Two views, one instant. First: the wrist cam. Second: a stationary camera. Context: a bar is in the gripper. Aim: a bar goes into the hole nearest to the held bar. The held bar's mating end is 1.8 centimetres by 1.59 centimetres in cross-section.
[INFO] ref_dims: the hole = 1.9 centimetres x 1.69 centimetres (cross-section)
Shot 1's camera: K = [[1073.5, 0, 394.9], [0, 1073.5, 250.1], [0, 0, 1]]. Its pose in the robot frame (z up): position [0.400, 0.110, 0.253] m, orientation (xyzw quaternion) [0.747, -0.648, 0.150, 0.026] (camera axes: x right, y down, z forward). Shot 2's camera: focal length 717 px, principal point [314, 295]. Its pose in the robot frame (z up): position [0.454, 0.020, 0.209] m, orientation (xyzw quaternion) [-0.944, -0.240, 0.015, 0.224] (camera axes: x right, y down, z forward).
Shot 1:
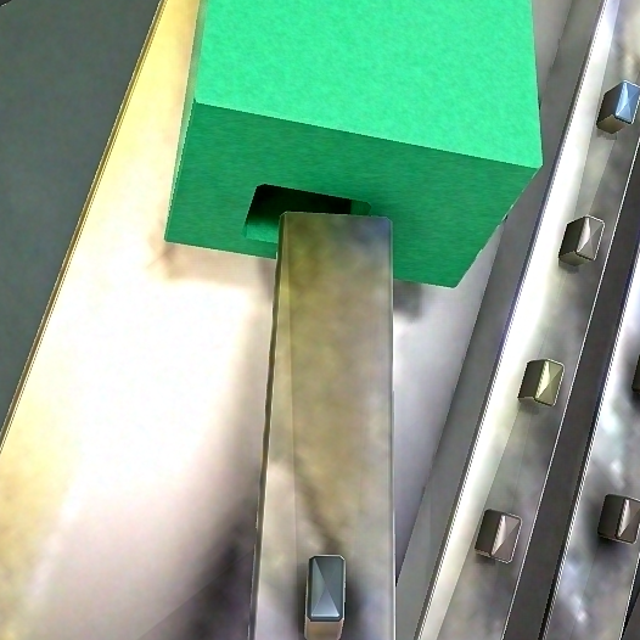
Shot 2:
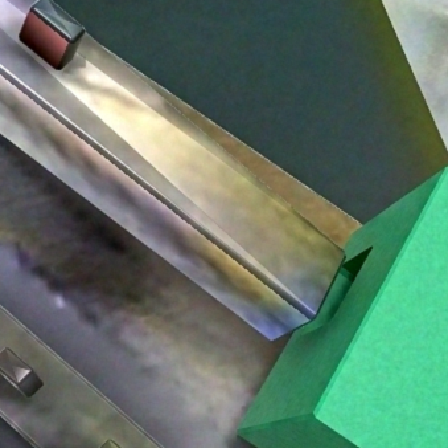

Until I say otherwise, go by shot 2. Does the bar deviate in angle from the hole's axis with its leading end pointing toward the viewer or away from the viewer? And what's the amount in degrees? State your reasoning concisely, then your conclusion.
If it were straight, the bar would be seen about 78° from end-on
It's seen about 73° from end-on
Its tail end leans 78 - 73 = 5° toward the viewer, so its leading end points away from the viewer
Answer: Away, 5°
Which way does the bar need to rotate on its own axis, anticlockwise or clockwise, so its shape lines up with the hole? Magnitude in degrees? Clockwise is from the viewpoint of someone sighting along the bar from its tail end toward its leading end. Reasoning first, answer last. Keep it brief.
Across its leading end, its midline runs from [293, 334] to [327, 266]
Matched to the hole, that would run from [289, 335] to [332, 264]
So it's rolled about 11° anticlockwise
Answer: Clockwise, 11°
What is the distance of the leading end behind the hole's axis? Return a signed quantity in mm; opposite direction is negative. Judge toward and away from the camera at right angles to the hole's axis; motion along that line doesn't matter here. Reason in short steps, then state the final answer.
Shot 2: leading end at [311, 299], hole at [335, 292]
Shot 1: leading end at [334, 240], hole at [305, 220]
Let g be the gap along the axis, d the offset away from shot 2's camera, and s the offset downward in shot 2
s ≈ 3.9 mm
In shot 2 it looks 2.9 mm out along the axis: 0.98 g + 0.22 d = 2.9
In shot 1 it looks 5.0 mm across the axis (right is positive): -0.58 d + 0.81 s = 5.0
Solving: g = 3.7 mm, d = -3.2 mm
Answer: -3.2
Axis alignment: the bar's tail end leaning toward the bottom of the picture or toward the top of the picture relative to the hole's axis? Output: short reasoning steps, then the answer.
Leading end at [311, 299]
50 mm back along its center line: [100, 129]
If it were straight, that would be at [94, 142]
The difference has a component of 14.3 px toward the top of the picture
At about 5.57 px/mm, that's 14.3 / 5.57 = 2.6 mm
Its tail end leans asin(2.6 / 50) = 3° that way, so its leading end points toward the bottom of the picture
Answer: Up
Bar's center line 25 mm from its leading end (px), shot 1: [329, 371]
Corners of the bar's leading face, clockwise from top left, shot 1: [280, 206], [392, 213], [384, 271], [278, 266]
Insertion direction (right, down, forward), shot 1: [0.01, -0.85, 0.53]
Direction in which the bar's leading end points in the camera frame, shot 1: [-0.01, -0.79, 0.61]
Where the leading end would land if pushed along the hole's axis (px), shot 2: [326, 309]
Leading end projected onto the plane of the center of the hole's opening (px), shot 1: [335, 221]
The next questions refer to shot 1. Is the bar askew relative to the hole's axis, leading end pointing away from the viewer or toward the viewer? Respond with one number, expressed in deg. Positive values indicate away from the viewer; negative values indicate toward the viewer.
6
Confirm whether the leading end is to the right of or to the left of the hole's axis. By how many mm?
Right, 5.0 mm
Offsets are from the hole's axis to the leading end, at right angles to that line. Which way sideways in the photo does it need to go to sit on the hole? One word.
left
